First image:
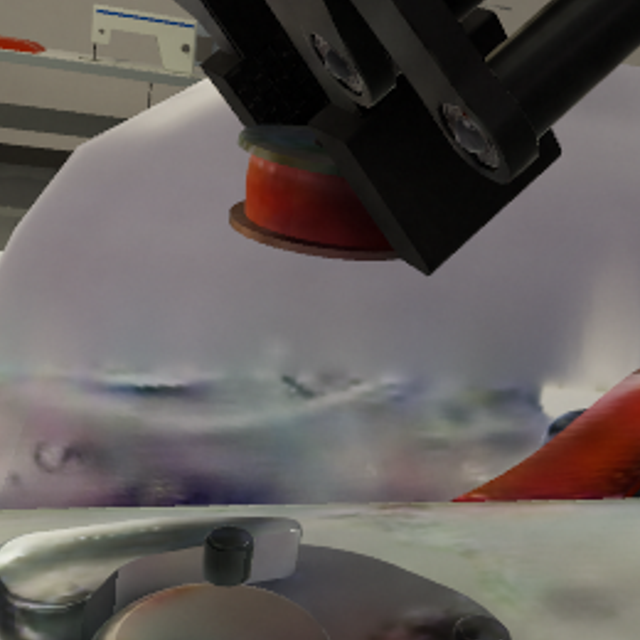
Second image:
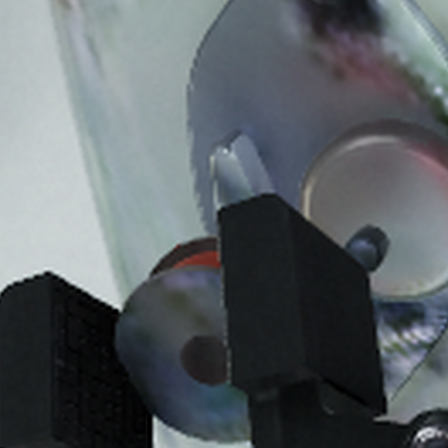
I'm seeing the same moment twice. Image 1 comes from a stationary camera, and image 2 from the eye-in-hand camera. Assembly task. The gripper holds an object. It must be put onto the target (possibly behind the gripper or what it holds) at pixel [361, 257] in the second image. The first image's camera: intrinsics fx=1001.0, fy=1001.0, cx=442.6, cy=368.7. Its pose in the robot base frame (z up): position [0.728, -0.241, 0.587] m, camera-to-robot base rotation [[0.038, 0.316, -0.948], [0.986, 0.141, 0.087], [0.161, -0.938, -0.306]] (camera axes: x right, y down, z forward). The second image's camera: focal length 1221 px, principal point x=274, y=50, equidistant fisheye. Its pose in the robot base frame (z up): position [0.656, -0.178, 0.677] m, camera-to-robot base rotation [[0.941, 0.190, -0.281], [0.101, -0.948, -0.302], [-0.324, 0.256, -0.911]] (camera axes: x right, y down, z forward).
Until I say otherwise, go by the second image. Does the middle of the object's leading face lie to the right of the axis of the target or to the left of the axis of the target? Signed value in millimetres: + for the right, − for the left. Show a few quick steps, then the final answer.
Leading end at x=234, y=321, target at x=361, y=257
Gap along the axis ≈ 34.9 mm
Pushed straight on, it lands at x=325, y=205
Its miss has a component of 36.8 px to the left
Scale that way ≈ 7.16 px/mm
Offset = 36.8 / 7.16 = 5.1 mm
Answer: -5.1
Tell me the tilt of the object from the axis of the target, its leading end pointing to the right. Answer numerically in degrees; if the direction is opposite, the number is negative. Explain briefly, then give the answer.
Leading end at x=234, y=321
10 mm back along its center line: x=207, y=367
If it were straight, that would be at x=200, y=364
The difference has a component of 7.0 px to the right
At about 9.15 px/mm, that's 7.0 / 9.15 = 0.8 mm
Its rear end leans asin(0.8 / 10) = 5° that way, so its leading end points to the left
Answer: -5
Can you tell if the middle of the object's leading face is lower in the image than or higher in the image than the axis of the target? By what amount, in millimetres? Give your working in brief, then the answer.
Leading end at x=234, y=321, target at x=361, y=257
Gap along the axis ≈ 34.9 mm
Pushed straight on, it lands at x=325, y=205
Its miss has a component of 47.2 px toward the top of the picture
Scale that way ≈ 6.71 px/mm
Offset = 47.2 / 6.71 = 7.0 mm
Answer: 7.0 mm higher
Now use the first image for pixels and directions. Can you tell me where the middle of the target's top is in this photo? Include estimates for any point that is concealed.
x=229, y=535
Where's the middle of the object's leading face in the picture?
x=329, y=230
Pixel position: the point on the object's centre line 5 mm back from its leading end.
x=334, y=185
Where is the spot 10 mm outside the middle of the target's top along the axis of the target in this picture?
x=238, y=454
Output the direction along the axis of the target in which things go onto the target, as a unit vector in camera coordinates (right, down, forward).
[-0.16, 0.94, 0.31]
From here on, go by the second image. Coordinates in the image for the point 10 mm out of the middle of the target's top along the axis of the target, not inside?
x=340, y=288
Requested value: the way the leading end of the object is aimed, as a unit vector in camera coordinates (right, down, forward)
[0.25, -0.28, 0.93]
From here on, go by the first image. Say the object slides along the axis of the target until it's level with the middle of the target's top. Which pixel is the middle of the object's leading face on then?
x=292, y=519
